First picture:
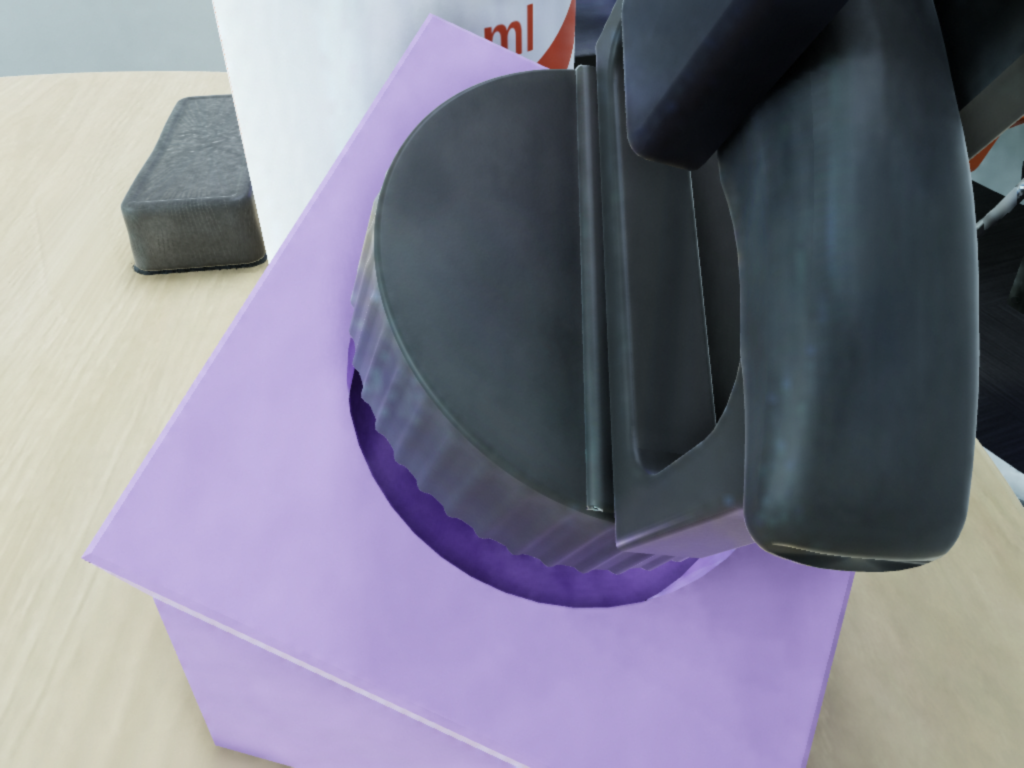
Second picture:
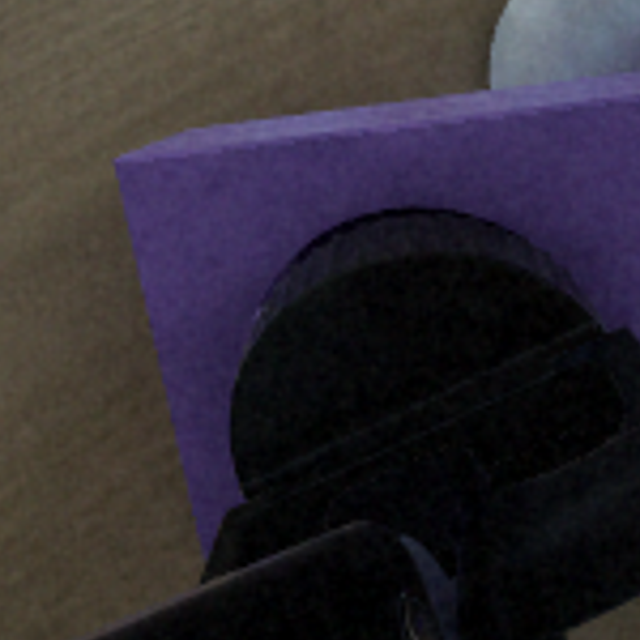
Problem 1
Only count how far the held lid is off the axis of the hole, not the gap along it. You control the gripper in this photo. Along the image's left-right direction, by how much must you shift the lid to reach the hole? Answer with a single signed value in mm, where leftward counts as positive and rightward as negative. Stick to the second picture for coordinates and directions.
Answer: +1.0 mm
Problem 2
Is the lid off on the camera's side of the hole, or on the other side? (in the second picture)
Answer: the camera's side
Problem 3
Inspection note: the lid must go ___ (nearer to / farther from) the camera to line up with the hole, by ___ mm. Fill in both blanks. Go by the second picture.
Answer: Farther from, 2.3 mm
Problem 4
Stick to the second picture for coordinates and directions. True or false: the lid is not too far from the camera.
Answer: True
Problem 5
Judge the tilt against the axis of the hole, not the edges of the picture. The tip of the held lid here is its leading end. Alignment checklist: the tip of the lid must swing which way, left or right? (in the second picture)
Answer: right
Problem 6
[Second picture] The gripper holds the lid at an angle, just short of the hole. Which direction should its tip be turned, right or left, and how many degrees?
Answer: Right, 9 degrees
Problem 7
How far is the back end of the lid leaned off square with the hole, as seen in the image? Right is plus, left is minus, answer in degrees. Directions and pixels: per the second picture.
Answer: 9°
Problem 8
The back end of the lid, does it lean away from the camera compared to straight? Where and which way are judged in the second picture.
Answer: Yes
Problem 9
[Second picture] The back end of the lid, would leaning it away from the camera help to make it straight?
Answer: No
